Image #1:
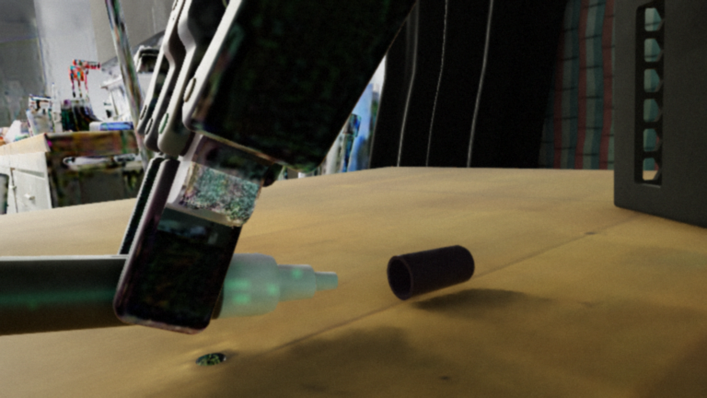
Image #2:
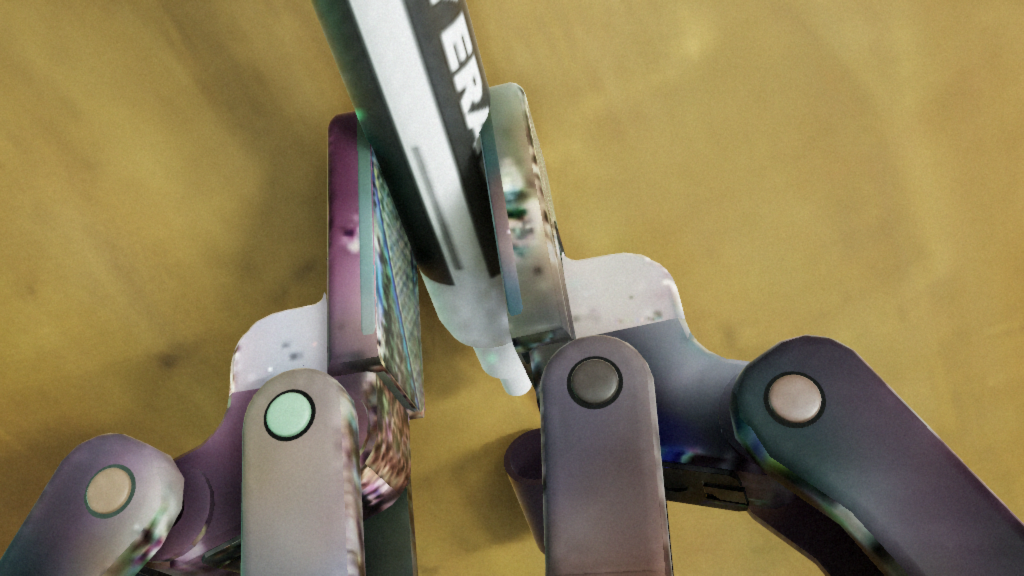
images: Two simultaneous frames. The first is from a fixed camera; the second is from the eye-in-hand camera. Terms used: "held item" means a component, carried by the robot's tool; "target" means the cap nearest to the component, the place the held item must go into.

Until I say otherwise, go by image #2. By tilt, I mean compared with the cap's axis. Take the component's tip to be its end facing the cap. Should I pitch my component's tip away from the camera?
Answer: No.
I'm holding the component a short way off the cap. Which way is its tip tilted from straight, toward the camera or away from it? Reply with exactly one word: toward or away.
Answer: away
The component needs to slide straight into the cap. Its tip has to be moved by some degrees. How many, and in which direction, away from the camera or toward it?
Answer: 9 degrees, toward the camera.
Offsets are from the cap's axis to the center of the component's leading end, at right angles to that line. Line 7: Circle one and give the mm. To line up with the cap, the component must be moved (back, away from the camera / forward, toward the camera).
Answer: Back, away from the camera, 3.6 mm
